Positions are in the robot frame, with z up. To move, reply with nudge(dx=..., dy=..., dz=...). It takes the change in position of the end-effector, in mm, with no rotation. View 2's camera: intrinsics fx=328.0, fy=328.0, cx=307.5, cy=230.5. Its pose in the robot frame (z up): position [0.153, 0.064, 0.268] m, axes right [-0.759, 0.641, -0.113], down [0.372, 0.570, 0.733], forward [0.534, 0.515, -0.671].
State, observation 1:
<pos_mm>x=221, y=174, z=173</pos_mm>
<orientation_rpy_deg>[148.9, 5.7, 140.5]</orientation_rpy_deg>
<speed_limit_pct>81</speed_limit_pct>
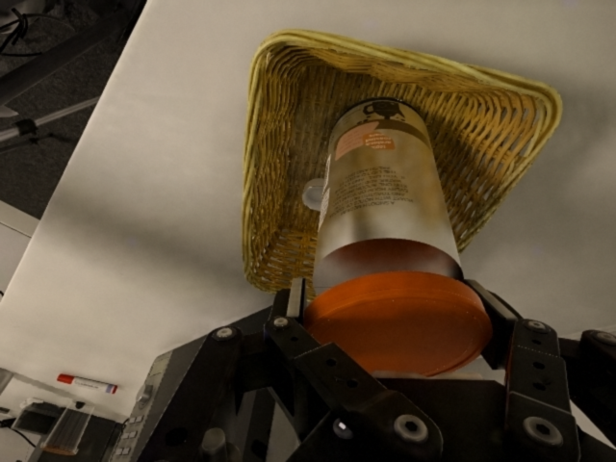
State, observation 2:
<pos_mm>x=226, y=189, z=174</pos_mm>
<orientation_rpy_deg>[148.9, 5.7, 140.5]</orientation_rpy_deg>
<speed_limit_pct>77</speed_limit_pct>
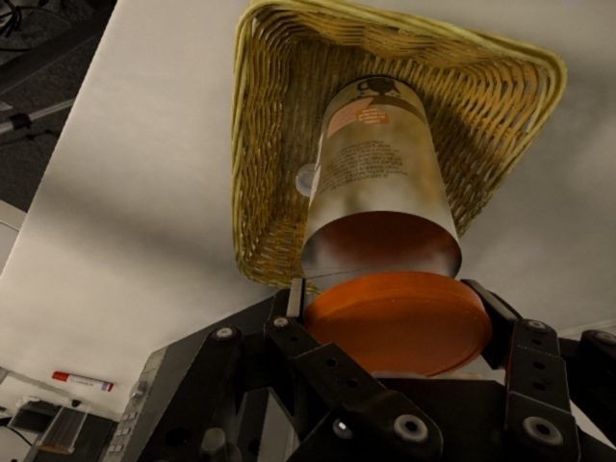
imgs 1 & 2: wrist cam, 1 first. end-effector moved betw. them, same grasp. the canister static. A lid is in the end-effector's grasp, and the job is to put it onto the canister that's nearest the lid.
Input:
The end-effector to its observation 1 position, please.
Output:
nudge(dx=-5, dy=-15, dz=-1)
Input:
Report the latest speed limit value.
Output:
77%
